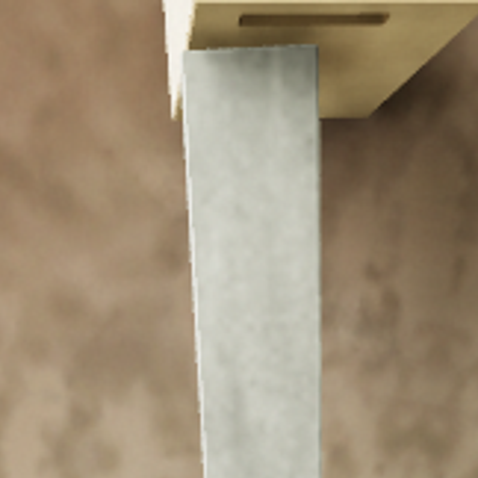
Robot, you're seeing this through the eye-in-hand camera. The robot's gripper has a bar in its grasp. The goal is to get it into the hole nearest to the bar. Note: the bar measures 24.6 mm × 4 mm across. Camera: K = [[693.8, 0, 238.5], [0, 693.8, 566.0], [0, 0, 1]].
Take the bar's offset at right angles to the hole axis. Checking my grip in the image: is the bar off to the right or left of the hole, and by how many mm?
Left, 11 mm
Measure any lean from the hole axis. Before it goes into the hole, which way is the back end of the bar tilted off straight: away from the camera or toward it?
The back end is tilted 2° toward the camera.
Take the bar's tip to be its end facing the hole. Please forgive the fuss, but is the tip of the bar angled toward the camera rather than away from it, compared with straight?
No
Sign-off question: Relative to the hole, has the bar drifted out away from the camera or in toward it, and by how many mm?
Out away from the camera, 7 mm
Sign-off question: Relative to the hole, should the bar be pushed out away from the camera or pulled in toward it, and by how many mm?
In toward the camera, 7 mm
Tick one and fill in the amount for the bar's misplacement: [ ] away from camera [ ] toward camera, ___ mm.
Away from camera, 7 mm
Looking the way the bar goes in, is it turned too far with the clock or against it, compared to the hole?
Against it
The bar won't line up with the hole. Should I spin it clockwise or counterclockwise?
Spin it 8° clockwise.
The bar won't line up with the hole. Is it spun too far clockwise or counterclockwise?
It's spun 8° too far counterclockwise.
